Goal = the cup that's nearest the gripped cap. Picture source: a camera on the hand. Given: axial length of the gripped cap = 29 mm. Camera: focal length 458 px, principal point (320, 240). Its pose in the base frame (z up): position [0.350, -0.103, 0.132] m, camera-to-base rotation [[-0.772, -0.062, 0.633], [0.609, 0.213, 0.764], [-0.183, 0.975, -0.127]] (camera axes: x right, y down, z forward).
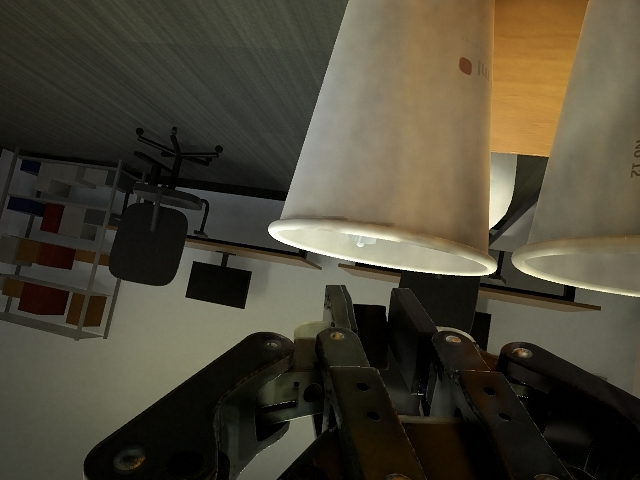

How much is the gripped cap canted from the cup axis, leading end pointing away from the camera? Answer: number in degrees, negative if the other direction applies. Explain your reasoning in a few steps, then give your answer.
If it were straight, the gripped cap would be seen about 90° from end-on
It's seen about 89° from end-on
Its back end leans 90 - 89 = 1° towards the camera, so its leading end points away from the camera
Answer: +1

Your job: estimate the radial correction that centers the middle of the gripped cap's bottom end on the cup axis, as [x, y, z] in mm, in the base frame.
[0.5, 3.8, 0.0]

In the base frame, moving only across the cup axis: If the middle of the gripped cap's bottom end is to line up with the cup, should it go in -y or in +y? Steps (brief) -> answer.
Move right ≈ 1.6 mm, along [-0.84, 0.54, 0.00]
Move away from the camera ≈ 3.4 mm, along [0.54, 0.84, 0.00]
y: 1.6 × 0.54 + 3.4 × 0.84 = 3.7 mm
Answer: +y

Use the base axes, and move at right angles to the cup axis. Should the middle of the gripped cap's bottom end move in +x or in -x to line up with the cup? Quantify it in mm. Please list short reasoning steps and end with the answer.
Move right ≈ 1.6 mm, along [-0.84, 0.54, 0.00]
Move away from the camera ≈ 3.4 mm, along [0.54, 0.84, 0.00]
x: 1.6 × -0.84 + 3.4 × 0.54 = 0.5 mm
Answer: 0.5 mm +x

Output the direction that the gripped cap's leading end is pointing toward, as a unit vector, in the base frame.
[0.13, -0.06, -0.99]

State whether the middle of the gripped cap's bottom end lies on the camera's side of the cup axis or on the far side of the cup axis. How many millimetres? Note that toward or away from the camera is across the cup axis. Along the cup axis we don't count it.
Hard to tell from this view: somewhere between 14.0 mm to the camera's side and 1.0 mm to the far side. I'd look again from closer, or from another side.

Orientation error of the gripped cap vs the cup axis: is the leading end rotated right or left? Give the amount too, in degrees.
8 deg left
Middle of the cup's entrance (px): (378, 254)
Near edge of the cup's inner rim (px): (381, 238)
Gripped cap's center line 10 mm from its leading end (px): (364, 331)
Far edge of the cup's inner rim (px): (376, 264)
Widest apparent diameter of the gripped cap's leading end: 41 px
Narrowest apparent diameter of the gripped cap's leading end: 1 px
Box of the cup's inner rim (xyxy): [276, 229, 487, 274]
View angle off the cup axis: 83 deg
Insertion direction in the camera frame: [0.18, -0.97, 0.13]
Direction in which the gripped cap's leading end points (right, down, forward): [0.05, -0.99, 0.16]
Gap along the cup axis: 20.3 mm
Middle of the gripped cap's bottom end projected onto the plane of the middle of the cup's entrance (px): (374, 253)
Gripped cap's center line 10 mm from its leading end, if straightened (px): (360, 330)
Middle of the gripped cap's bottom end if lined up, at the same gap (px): (369, 305)
